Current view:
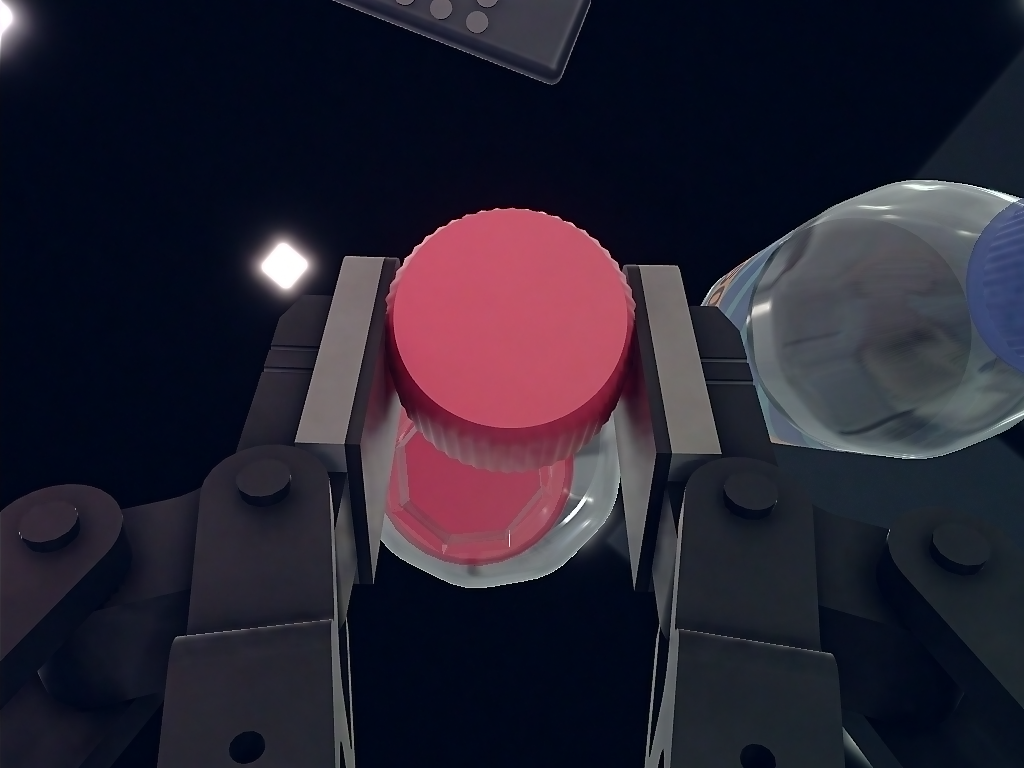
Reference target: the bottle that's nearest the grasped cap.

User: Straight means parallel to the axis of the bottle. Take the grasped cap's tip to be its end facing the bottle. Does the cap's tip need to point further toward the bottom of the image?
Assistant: No
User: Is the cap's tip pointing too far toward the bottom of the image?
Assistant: Yes
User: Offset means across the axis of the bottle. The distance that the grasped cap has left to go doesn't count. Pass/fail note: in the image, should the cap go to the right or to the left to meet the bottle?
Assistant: To the left
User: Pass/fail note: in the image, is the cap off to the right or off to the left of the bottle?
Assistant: Off to the right
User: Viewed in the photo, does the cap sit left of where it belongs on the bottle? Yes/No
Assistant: No
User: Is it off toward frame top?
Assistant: Yes
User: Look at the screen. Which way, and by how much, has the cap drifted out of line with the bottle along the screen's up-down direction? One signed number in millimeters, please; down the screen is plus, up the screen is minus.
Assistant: -15 mm
